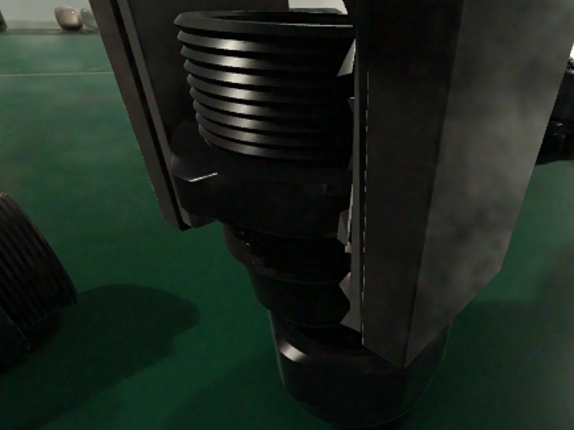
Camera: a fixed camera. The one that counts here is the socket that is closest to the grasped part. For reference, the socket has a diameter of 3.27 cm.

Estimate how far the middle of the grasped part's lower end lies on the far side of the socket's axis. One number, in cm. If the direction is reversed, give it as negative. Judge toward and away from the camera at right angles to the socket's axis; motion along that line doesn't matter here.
-0.5
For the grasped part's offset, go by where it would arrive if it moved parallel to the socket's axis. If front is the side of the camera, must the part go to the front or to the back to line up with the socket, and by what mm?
To the back, 5 mm.
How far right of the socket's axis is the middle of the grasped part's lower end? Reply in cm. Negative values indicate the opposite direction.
-0.7
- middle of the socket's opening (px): (358, 291)
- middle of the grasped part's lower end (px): (325, 292)
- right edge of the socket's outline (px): (433, 290)
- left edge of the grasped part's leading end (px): (268, 293)
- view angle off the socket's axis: 51°
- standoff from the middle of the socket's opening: 0.4 cm
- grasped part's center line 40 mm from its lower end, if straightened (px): (314, 67)
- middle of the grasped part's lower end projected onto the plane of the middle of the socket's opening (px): (326, 306)
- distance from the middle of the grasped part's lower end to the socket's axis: 0.8 cm
